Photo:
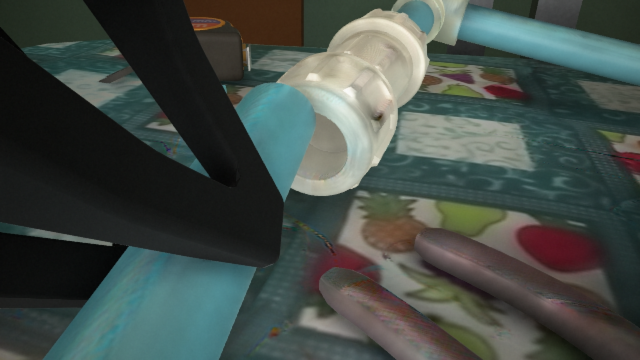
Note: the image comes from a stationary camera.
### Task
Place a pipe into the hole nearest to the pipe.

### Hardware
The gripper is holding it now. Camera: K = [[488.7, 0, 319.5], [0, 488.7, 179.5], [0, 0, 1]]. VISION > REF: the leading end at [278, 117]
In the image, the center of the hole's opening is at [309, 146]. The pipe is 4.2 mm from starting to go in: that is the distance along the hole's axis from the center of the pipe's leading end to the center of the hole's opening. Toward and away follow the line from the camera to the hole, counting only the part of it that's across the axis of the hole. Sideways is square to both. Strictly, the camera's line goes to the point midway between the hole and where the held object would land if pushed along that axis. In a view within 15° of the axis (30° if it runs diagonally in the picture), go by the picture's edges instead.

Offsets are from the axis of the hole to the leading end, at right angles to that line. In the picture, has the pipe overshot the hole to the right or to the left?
It has overshot to the left.
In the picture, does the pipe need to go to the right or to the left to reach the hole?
It needs to go to the right.
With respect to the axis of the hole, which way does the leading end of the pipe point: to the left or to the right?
left
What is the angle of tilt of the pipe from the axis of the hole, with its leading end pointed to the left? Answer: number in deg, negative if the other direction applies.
8
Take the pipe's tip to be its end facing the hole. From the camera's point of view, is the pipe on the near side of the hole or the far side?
The near side.
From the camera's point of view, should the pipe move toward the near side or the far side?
Toward the far side.
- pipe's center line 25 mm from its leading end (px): [250, 165]
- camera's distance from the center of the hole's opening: 13.9 cm
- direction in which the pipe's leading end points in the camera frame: [0.19, -0.55, 0.81]
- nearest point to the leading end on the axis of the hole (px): [303, 153]
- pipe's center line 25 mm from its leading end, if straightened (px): [234, 159]
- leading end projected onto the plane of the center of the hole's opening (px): [284, 111]
